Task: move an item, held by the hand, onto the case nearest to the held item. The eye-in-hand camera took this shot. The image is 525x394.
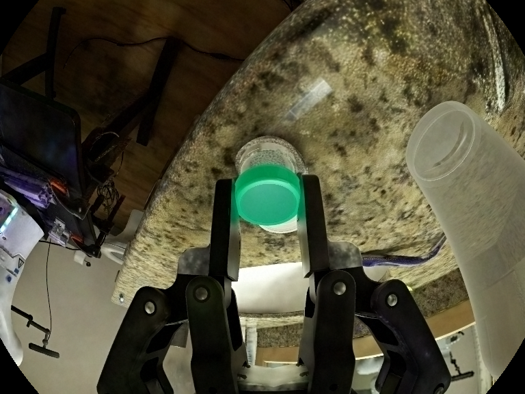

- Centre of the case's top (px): [267, 173]
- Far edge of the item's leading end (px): [268, 214]
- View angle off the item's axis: 43°
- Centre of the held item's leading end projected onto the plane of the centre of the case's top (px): [267, 179]
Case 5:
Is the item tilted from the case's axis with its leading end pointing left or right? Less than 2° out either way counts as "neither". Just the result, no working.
neither
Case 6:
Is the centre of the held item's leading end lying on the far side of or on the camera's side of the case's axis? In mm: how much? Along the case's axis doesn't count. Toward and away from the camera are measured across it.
4.1 mm to the far side
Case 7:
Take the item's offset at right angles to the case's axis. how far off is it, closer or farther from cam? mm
farther, 4.1 mm
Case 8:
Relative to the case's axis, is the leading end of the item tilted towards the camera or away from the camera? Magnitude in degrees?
3° away
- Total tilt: 3°
